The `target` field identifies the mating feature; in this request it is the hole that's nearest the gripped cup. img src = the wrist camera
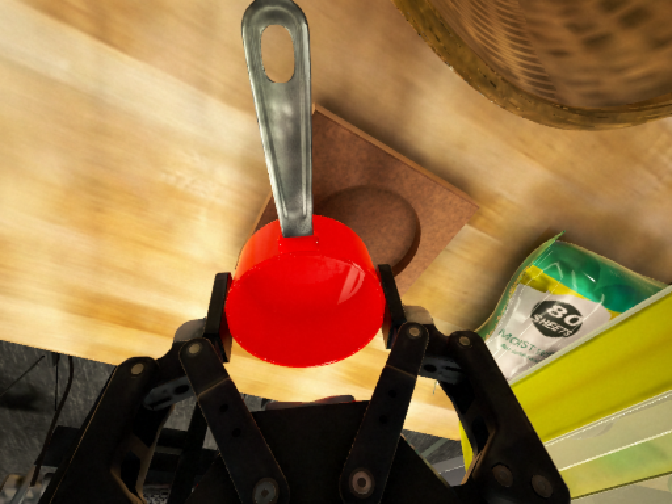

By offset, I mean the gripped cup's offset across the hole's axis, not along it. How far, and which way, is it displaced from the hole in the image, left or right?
33 mm left
